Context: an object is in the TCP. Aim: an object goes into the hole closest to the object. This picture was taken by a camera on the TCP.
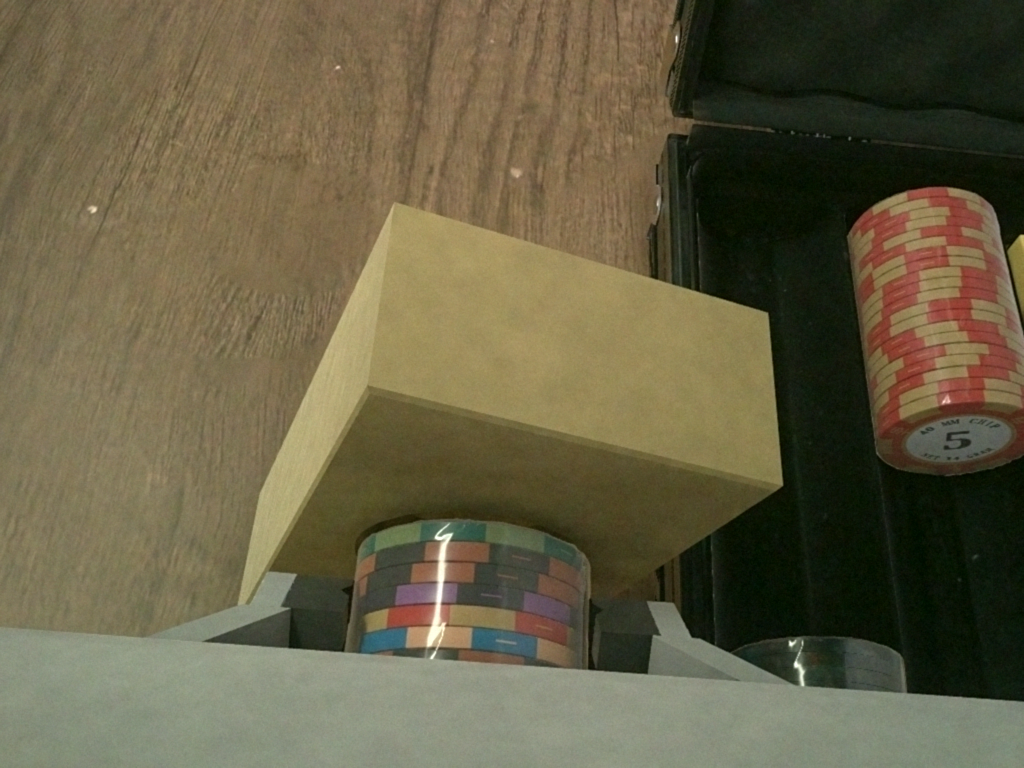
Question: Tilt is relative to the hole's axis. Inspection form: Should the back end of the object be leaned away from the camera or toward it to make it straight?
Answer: The back end should be leaned 2° toward the camera.
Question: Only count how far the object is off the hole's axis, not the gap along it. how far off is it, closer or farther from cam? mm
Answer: closer, 5 mm
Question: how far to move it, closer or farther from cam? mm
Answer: farther, 5 mm
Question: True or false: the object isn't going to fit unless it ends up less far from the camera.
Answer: False
